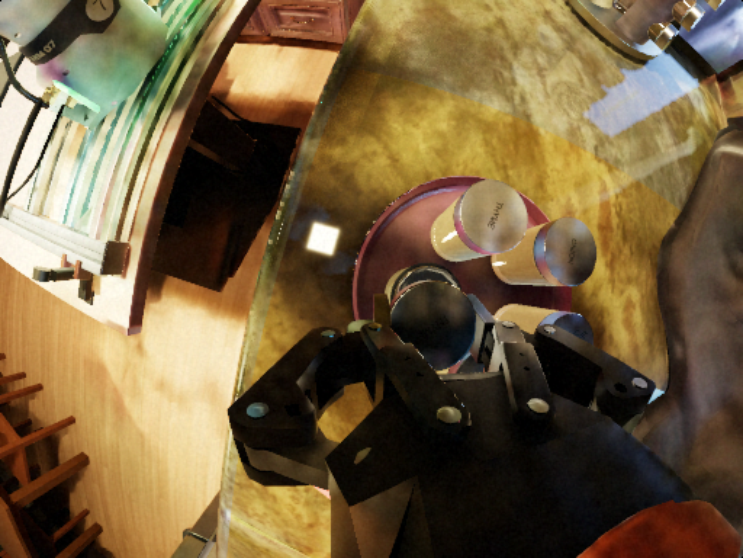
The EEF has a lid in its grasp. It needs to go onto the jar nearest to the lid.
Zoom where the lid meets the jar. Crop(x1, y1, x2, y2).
crop(320, 230, 480, 390)
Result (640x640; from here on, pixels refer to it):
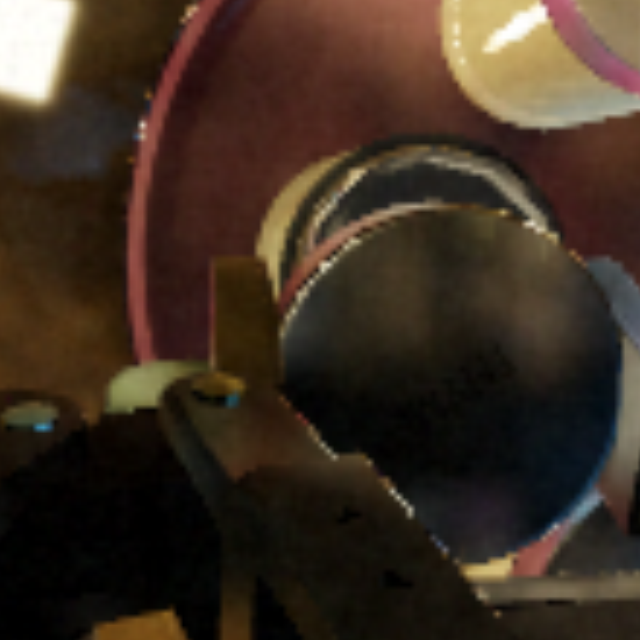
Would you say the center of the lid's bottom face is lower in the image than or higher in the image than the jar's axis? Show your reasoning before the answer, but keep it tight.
Leading end at (431, 376), jar at (440, 286)
Gap along the axis ≈ 15.2 mm
Pushed straight on, it lands at (411, 361)
Its miss has a component of 74.8 px toward the bottom of the picture
Scale that way ≈ 7.29 px/mm
Offset = 74.8 / 7.29 = 10.3 mm
Answer: lower
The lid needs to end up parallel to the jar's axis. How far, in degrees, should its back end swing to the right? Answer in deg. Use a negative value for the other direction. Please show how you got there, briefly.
Leading end at (431, 376)
10 mm back along its center line: (446, 388)
If it were straight, that would be at (445, 387)
The difference has a component of 0.7 px to the right
At about 8.34 px/mm, that's 0.7 / 8.34 = 0.1 mm
Its back end leans asin(0.1 / 10) = 1° that way, so its leading end points to the left
Answer: -1
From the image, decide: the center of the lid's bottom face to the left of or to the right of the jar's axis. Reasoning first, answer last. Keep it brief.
Leading end at (431, 376), jar at (440, 286)
Gap along the axis ≈ 15.2 mm
Pushed straight on, it lands at (411, 361)
Its miss has a component of 28.2 px to the left
Scale that way ≈ 7.19 px/mm
Offset = 28.2 / 7.19 = 3.9 mm
Answer: left
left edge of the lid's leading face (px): (257, 378)
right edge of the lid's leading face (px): (596, 372)
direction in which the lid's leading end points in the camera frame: [-0.01, -0.01, 1.00]
